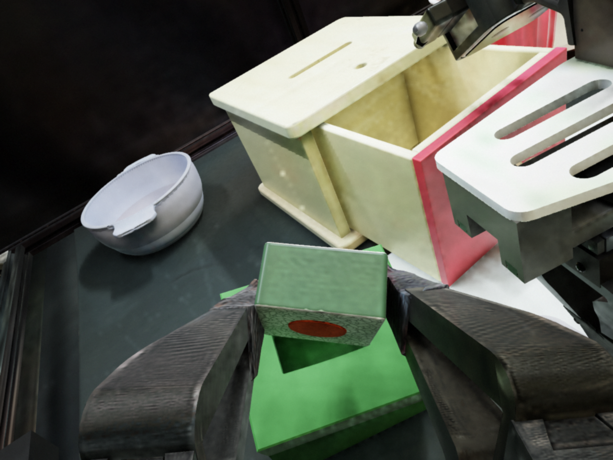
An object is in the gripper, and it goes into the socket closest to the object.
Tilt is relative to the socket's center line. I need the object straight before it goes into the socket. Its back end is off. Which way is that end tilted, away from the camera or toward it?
Toward the camera.
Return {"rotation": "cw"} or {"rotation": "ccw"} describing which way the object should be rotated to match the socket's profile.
{"rotation": "ccw"}
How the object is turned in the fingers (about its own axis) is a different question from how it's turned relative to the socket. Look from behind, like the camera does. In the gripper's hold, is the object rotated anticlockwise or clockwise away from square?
It's rotated clockwise by 11 degrees.
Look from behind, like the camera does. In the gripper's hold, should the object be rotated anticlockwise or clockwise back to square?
It should be rotated anticlockwise by 11 degrees.
